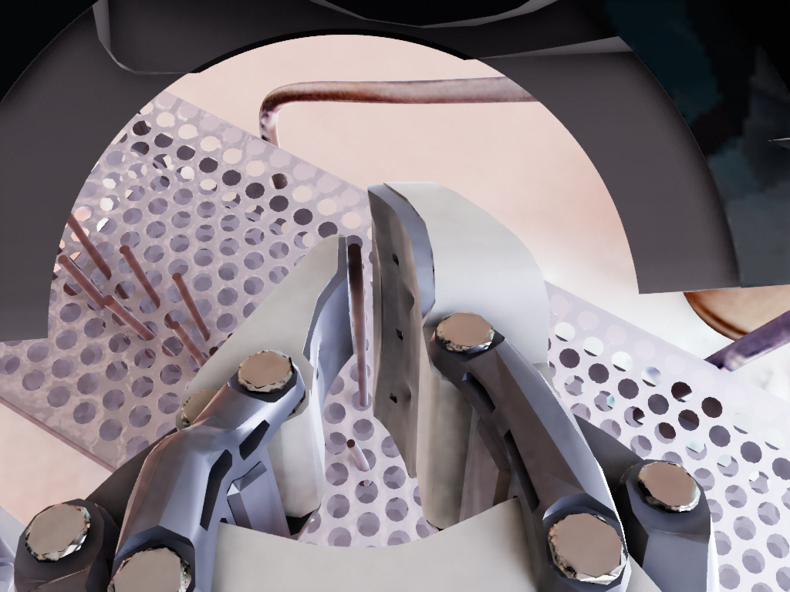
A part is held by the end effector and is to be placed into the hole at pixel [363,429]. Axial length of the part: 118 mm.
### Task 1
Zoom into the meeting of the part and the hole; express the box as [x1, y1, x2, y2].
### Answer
[310, 360, 440, 490]
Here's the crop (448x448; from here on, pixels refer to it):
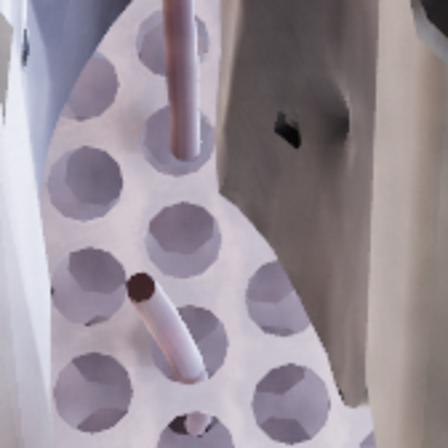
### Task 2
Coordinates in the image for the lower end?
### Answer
(185, 146)
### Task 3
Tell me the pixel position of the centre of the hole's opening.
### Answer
(183, 240)
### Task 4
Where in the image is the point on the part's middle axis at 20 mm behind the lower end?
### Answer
(182, 93)
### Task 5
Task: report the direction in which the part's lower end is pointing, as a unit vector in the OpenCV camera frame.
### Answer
[-0.03, 0.40, 0.91]
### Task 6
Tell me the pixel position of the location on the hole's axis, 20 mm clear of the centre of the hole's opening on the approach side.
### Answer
(181, 197)
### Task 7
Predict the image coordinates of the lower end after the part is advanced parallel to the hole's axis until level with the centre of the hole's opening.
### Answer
(185, 155)
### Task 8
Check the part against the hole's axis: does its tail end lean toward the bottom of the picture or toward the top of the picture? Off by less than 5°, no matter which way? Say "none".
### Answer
none
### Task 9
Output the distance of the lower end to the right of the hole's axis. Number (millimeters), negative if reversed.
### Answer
+0.1
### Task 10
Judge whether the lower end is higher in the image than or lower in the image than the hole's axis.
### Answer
higher
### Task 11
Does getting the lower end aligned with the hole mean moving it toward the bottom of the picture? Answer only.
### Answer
yes
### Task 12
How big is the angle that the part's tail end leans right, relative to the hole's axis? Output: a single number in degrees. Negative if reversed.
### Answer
0
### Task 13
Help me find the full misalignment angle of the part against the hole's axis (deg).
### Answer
1
